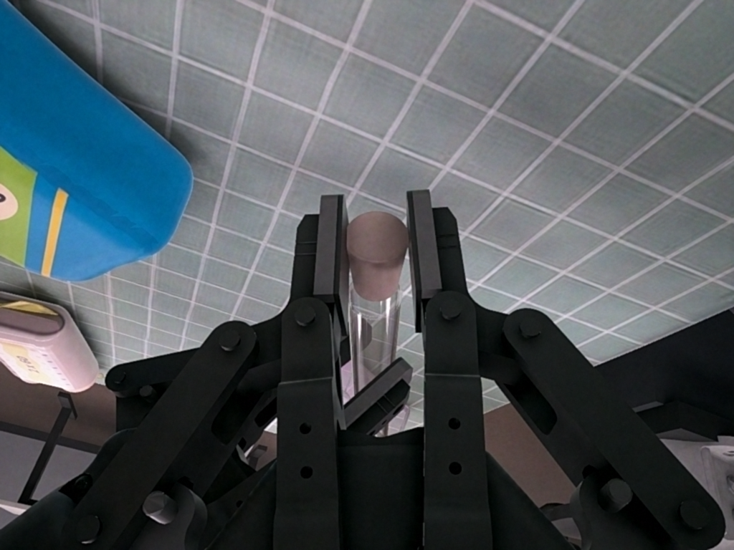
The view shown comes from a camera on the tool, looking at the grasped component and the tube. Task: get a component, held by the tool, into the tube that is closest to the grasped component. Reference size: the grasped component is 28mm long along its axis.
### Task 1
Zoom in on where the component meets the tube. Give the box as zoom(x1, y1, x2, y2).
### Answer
zoom(320, 220, 440, 340)
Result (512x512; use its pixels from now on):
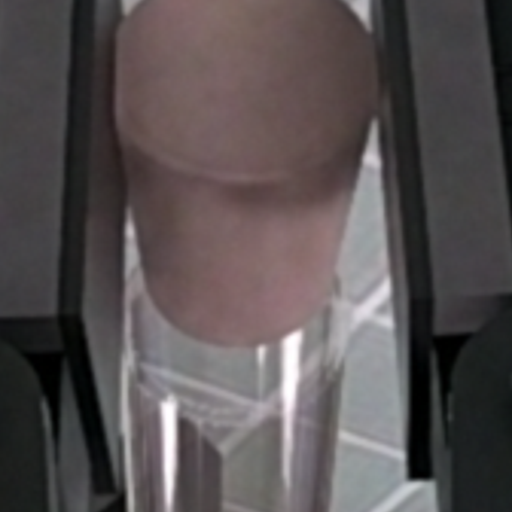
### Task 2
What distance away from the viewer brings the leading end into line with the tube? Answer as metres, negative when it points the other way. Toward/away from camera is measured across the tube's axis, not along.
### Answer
-0.0028
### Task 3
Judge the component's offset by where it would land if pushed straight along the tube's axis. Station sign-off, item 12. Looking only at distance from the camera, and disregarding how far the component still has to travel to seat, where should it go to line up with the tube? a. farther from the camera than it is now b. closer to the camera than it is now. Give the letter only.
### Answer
b
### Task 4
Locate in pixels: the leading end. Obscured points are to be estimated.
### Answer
(237, 269)
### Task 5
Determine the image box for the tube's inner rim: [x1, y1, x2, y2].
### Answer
[129, 226, 337, 407]
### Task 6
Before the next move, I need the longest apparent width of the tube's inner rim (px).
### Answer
208 px
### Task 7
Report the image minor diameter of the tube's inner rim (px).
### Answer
180 px
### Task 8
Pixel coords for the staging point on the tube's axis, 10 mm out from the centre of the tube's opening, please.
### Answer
(234, 250)
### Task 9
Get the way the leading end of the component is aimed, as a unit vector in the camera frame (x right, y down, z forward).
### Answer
[0.00, 0.53, 0.85]
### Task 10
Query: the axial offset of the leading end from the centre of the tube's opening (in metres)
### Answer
0.0025 m
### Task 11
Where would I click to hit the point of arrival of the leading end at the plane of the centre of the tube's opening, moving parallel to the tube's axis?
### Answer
(237, 284)
